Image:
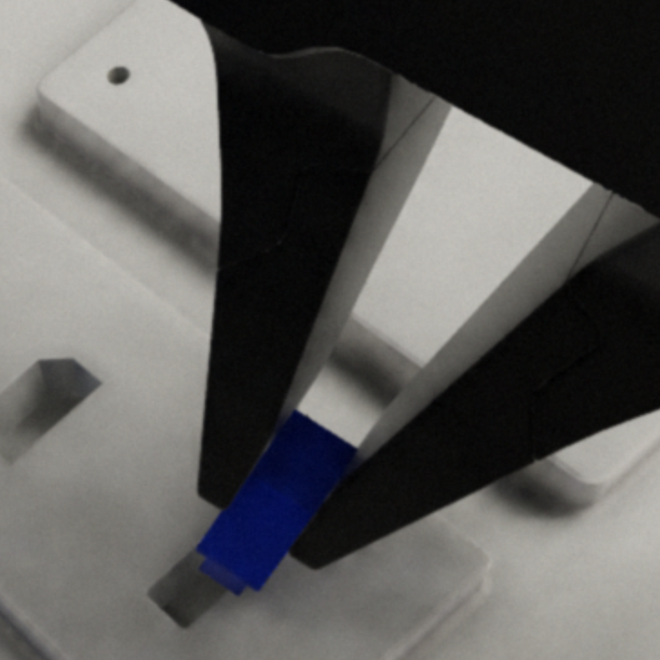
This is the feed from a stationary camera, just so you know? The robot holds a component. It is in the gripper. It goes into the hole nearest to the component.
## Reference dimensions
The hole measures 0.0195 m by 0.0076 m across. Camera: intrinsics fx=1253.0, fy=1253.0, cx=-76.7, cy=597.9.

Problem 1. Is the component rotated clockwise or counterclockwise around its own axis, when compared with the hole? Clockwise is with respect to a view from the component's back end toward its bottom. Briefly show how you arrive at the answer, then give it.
Across its bottom, its midline runs from (236, 516) to (276, 543)
Matched to the hole, that would run from (239, 513) to (273, 547)
So it's rolled about 12° counterclockwise
=> counterclockwise
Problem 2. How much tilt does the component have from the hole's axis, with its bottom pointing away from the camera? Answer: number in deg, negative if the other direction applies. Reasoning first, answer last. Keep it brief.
Bottom at (256, 530)
20 mm back along its center line: (291, 479)
If it were straight, that would be at (258, 458)
The difference has a component of 19.0 px closer to the camera
At about 7.42 px/mm, that's 19.0 / 7.42 = 2.6 mm
Its back end leans asin(2.6 / 20) = 7° that way, so its bottom points farther from the camera
=> +7
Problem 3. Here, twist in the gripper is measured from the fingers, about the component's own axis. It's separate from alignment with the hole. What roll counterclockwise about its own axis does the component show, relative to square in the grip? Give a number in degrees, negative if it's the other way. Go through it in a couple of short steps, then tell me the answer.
Across its bottom, its midline runs from (236, 516) to (276, 543)
Square in the fingers, that would run from (235, 517) to (276, 543)
So it's rolled about 1° clockwise
=> -1
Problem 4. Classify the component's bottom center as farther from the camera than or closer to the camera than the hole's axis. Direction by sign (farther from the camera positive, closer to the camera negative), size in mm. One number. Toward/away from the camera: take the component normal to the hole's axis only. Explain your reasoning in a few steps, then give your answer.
Bottom at (256, 530), hole at (216, 563)
Gap along the axis ≈ 1.6 mm
Pushed straight in, it lands at (256, 535)
Its miss has a component of 28.3 px farther from the camera
Scale that way ≈ 6.72 px/mm
Offset = 28.3 / 6.72 = 4.2 mm
=> +4.2
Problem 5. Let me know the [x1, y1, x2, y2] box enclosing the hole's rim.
[143, 499, 289, 629]
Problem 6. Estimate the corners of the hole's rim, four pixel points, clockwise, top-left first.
(143, 592), (248, 499), (289, 534), (183, 629)
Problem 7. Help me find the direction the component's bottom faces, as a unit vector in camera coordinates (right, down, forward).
[0.05, 0.25, 0.97]
